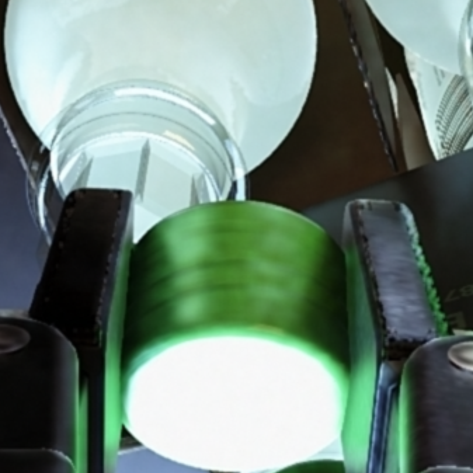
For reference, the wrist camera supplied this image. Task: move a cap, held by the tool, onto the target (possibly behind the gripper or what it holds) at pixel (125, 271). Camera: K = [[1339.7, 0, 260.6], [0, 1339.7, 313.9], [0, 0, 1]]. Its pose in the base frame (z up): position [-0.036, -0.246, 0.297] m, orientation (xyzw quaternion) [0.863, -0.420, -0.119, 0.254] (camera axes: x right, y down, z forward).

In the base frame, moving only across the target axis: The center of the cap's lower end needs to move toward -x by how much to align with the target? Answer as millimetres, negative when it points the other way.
9.4
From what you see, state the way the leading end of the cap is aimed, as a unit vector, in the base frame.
[0.23, 0.16, -0.96]
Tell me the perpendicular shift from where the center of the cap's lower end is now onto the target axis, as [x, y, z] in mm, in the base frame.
[-9.4, 8.9, 0.0]
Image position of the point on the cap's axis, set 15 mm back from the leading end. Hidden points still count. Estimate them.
(235, 386)
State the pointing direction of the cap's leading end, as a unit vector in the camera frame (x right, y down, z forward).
[0.01, -0.75, 0.66]
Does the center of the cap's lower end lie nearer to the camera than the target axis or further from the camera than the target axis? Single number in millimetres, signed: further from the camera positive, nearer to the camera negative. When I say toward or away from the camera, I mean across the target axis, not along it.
-3.2
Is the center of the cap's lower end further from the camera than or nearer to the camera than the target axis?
nearer
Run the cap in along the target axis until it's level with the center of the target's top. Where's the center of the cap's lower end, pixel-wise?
(238, 257)
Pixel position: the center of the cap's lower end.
(237, 279)
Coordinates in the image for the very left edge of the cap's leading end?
(121, 270)
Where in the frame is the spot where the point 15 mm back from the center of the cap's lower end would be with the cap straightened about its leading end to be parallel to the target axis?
(236, 356)
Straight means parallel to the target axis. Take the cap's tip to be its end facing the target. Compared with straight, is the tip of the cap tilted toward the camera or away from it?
The tip is tilted 16° toward the camera.
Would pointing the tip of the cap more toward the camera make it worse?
Yes
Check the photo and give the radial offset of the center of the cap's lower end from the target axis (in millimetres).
13.0 mm
